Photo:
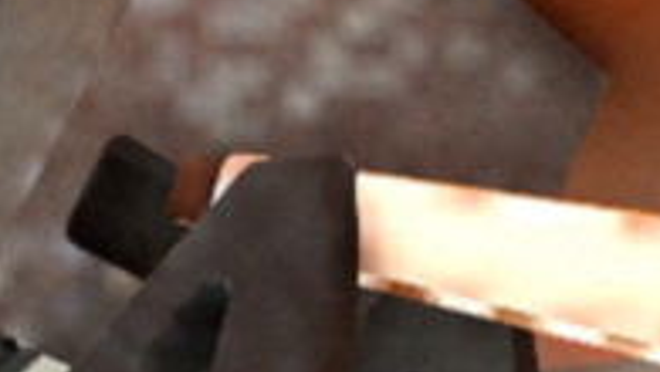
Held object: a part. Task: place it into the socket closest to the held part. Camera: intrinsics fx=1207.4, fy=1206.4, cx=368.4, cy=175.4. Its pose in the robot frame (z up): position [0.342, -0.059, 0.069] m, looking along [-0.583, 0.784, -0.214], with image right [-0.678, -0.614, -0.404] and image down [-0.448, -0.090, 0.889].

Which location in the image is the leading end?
(232, 205)

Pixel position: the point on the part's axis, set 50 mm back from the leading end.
(550, 271)

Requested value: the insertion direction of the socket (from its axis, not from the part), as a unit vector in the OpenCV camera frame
[-0.61, -0.09, 0.78]

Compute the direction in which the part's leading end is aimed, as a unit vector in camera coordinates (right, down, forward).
[-0.63, -0.09, 0.77]

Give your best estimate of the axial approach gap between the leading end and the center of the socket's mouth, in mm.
3.9 mm

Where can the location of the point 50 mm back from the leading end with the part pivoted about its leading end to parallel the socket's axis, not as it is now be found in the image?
(541, 269)

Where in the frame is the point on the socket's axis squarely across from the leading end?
(185, 231)

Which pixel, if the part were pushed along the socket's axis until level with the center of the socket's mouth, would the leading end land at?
(215, 201)

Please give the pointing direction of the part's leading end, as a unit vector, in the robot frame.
[0.02, 1.00, 0.01]

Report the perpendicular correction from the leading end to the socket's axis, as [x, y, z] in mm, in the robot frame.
[4.2, 0.0, 5.4]

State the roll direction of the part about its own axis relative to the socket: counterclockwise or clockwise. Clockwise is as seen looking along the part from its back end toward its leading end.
counterclockwise

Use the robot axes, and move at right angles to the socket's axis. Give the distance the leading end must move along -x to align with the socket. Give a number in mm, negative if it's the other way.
-4.2

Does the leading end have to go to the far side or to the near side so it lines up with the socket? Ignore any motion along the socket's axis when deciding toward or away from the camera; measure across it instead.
near side

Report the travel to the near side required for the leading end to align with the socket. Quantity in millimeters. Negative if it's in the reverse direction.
5.4

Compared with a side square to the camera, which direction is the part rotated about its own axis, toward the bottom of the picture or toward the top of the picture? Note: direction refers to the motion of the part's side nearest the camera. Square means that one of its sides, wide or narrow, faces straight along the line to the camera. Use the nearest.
up

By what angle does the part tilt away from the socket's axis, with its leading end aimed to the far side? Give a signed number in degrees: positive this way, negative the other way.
-1

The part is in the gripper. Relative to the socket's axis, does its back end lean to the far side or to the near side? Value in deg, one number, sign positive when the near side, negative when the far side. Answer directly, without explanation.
-1

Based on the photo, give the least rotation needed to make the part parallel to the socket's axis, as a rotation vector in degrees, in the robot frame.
[0, 0, 1]

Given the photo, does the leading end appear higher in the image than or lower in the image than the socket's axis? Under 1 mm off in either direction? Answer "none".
higher

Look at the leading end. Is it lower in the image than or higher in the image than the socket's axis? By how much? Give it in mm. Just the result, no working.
higher, 4.2 mm

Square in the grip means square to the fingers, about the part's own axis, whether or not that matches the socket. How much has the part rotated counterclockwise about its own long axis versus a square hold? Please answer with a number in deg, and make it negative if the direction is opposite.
11

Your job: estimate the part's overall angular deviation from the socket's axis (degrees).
1°
